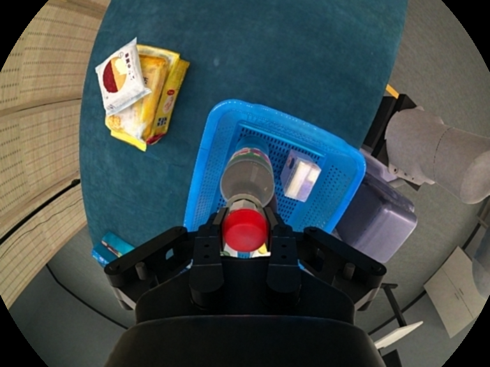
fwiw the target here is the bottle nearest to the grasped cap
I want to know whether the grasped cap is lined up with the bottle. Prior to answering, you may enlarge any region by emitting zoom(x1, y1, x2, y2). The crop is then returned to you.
zoom(180, 180, 280, 280)
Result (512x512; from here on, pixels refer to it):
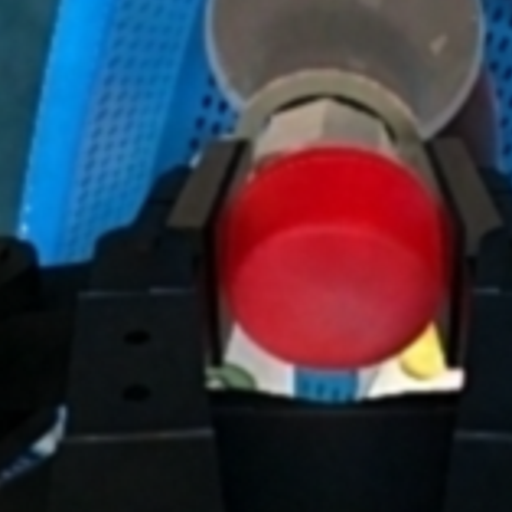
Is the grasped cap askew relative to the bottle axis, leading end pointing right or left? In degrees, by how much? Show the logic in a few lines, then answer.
Leading end at (334, 232)
10 mm back along its center line: (334, 276)
If it were straight, that would be at (329, 275)
The difference has a component of 5.0 px right
At about 7.22 px/mm, that's 5.0 / 7.22 = 0.7 mm
Its rear end leans asin(0.7 / 10) = 4° that way, so its leading end points left
=> left, 4°
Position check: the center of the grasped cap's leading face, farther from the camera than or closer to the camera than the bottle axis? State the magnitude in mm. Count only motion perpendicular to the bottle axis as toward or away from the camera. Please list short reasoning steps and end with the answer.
Leading end at (334, 232), bottle at (320, 205)
Gap along the axis ≈ 11.1 mm
Pushed straight on, it lands at (339, 189)
Its miss has a component of 18.7 px closer to the camera
Scale that way ≈ 5.15 px/mm
Offset = 18.7 / 5.15 = 3.6 mm
=> closer, 3.6 mm
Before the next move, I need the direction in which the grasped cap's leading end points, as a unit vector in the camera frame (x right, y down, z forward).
[0.00, -0.43, 0.90]
